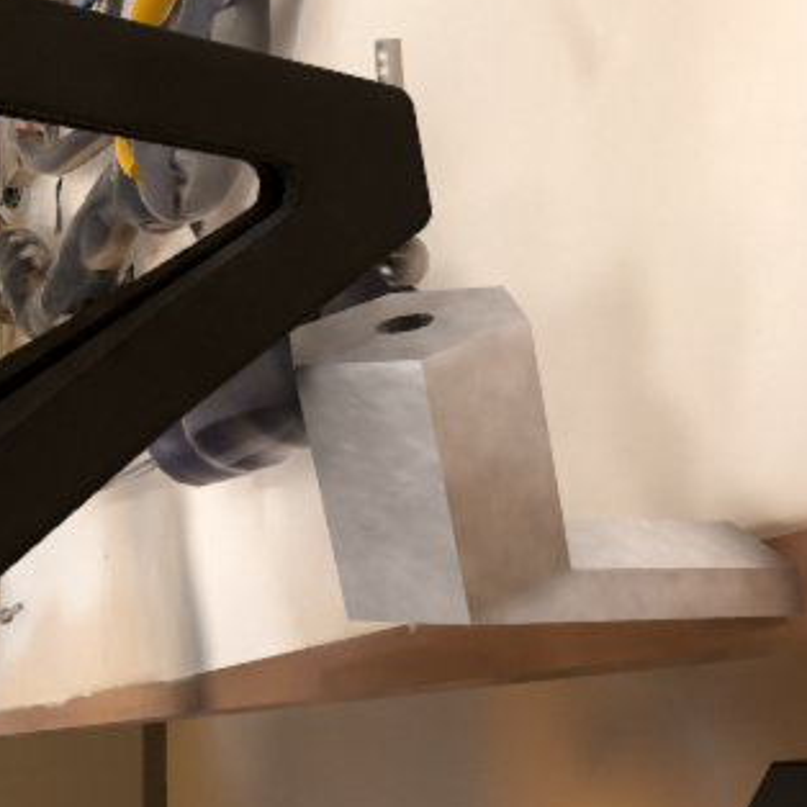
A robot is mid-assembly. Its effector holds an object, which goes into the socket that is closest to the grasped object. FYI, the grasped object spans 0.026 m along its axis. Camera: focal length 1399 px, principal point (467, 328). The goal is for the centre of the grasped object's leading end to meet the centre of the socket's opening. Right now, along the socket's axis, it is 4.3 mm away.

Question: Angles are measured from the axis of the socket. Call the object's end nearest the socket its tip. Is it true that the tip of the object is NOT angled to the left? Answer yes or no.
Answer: no

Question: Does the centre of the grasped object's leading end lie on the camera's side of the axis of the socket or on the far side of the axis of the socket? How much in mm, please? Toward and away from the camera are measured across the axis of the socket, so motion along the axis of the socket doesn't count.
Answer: 0.0 mm

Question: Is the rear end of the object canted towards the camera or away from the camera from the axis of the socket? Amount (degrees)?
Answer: away, 8.5°

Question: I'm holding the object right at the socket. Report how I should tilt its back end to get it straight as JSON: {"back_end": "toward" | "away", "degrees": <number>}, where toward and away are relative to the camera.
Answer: {"back_end": "toward", "degrees": 8.5}

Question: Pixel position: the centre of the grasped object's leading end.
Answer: (404, 284)

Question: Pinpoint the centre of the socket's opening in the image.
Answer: (404, 323)

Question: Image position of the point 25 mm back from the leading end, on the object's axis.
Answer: (390, 48)

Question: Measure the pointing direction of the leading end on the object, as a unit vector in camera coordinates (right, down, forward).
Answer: [0.05, 0.99, 0.13]

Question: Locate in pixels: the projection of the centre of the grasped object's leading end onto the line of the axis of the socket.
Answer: (397, 285)

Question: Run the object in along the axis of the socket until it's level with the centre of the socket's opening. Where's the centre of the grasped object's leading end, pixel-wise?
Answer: (411, 322)
